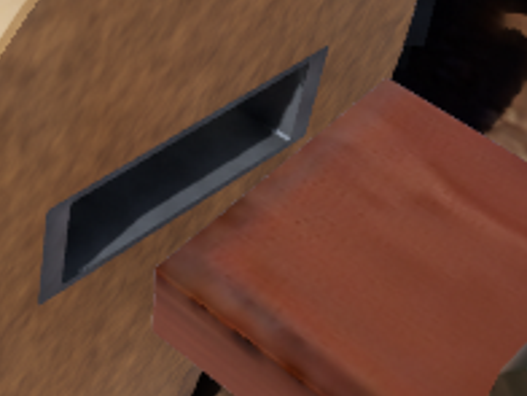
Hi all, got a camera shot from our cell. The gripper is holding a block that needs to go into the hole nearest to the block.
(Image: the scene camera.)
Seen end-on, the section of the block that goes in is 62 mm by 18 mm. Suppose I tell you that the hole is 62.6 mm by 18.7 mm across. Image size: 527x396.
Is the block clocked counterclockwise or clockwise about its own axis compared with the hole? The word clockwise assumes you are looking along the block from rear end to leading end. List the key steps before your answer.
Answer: Across its leading end, its midline runs from (151, 300) to (379, 110)
Matched to the hole, that would run from (153, 279) to (373, 131)
So it's rolled about 10° counterclockwise
=> Counterclockwise

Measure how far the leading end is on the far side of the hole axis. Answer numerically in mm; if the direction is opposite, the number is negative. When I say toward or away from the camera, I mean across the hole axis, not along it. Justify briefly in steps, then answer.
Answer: Leading end at (271, 200), hole at (191, 168)
Gap along the axis ≈ 13.6 mm
Pushed straight in, it lands at (214, 161)
Its miss has a component of 15.2 px farther from the camera
Scale that way ≈ 2.43 px/mm
Offset = 15.2 / 2.43 = 6.3 mm
=> +6.3
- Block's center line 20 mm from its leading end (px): (360, 262)
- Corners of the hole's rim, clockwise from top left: (70, 203), (310, 61), (289, 140), (61, 285)
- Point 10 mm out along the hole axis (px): (233, 197)
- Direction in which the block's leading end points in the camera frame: [-0.70, -0.56, 0.43]
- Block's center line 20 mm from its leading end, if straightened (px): (360, 261)
